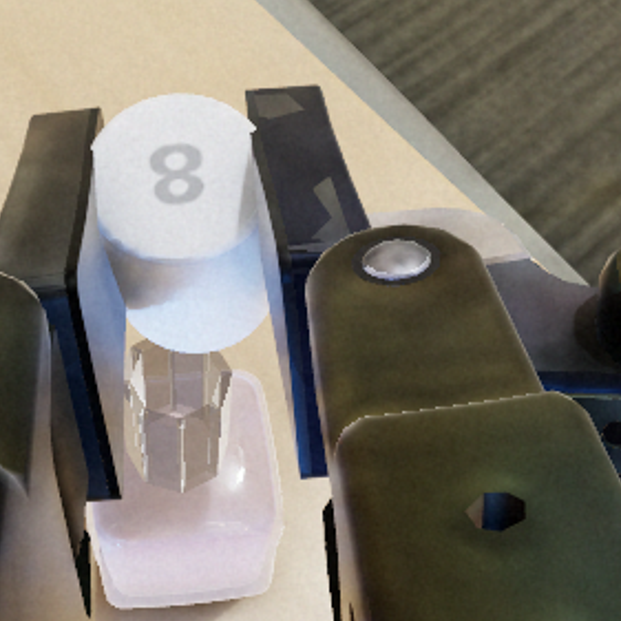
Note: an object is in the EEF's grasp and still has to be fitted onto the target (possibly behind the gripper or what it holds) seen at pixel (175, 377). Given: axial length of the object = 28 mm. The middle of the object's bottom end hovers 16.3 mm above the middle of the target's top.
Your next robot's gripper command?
Tilt the object's tail end 3.8° to the right and 9.1° away from the viewer, pivoting on its lower end. Move the object 2.6 mm to the left and 5.0 mm toward the viewer. Then slide it straight on.
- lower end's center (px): (196, 277)
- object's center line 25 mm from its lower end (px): (179, 185)
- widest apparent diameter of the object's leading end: 162 px
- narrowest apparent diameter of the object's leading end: 148 px
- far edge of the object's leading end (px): (194, 204)
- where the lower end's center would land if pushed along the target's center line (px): (196, 340)
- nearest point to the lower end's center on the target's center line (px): (173, 317)
